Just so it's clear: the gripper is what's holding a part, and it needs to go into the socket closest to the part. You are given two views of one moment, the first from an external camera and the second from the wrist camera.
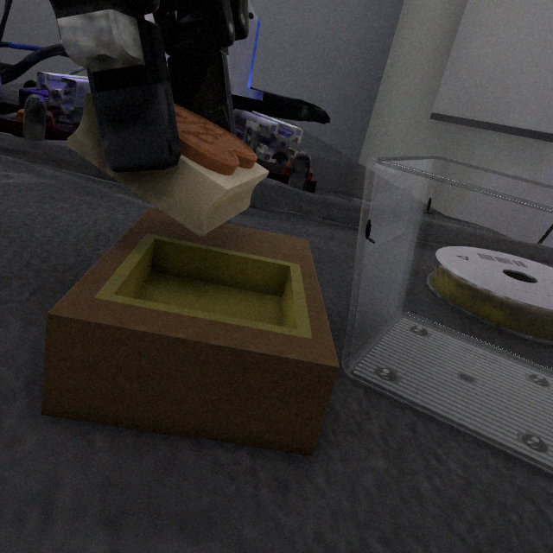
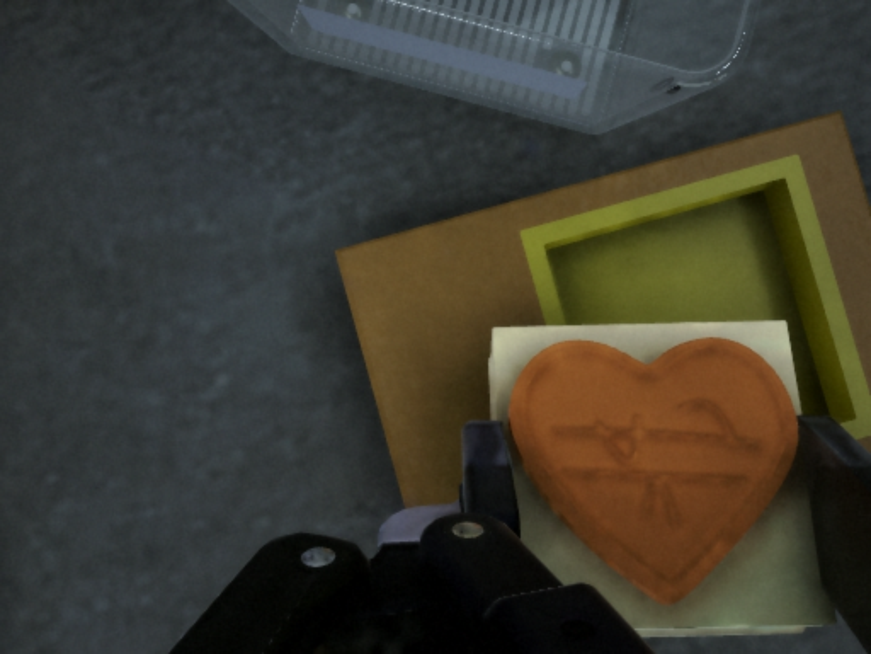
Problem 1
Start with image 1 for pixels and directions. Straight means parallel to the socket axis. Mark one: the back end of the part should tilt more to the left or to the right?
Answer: left

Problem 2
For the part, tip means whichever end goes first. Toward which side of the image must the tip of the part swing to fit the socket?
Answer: Right

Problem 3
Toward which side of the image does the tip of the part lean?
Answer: Left

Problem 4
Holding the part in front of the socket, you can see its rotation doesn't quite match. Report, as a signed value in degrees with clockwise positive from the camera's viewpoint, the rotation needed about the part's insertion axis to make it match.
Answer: -14.2 degrees

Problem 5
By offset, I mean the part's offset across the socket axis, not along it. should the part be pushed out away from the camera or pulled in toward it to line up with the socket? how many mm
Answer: pulled in toward the camera, 27.6 mm

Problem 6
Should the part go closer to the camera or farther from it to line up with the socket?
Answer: Closer

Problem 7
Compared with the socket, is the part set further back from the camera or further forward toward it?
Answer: Further back

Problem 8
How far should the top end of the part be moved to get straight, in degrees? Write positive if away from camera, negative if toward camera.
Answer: +6.5°

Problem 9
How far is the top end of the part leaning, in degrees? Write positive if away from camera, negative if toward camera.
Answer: -6.5°

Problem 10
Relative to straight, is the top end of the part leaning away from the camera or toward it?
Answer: It leans 6.5 degrees toward the camera.

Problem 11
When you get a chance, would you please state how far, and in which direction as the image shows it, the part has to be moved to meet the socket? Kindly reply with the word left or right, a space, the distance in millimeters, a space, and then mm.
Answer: right 21.1 mm
